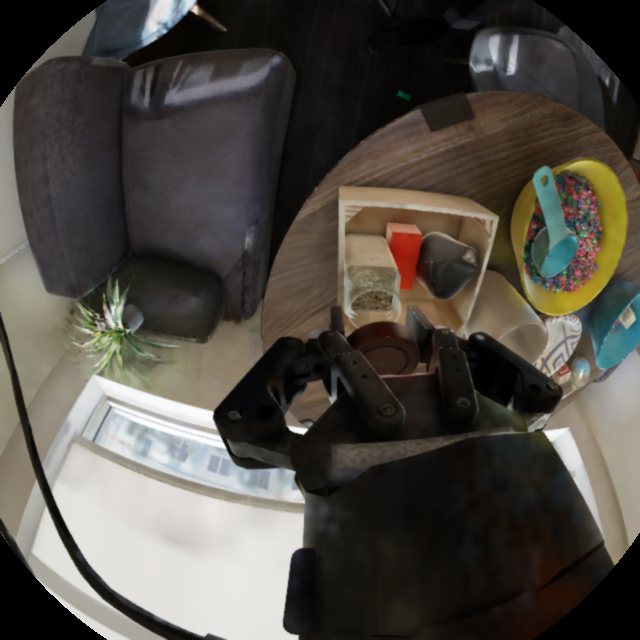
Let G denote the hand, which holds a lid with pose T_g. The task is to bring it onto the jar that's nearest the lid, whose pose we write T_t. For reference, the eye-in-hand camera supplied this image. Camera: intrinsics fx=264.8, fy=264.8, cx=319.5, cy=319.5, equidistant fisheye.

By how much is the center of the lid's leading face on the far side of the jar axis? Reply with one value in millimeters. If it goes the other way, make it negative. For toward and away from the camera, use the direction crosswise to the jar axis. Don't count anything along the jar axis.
0
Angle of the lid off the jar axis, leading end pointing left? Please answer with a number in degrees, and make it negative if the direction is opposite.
2
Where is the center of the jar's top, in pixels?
[374, 311]
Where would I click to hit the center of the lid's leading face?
[379, 349]
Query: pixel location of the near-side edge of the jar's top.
[370, 288]
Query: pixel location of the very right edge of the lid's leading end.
[415, 342]
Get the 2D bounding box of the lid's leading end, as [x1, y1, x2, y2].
[342, 320, 415, 372]
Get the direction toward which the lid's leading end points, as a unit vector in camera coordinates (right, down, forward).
[0.02, -0.65, 0.76]
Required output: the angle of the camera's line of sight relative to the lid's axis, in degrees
48°
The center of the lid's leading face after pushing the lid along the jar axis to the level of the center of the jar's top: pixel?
[373, 311]
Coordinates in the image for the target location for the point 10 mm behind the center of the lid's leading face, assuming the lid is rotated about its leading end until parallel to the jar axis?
[381, 361]
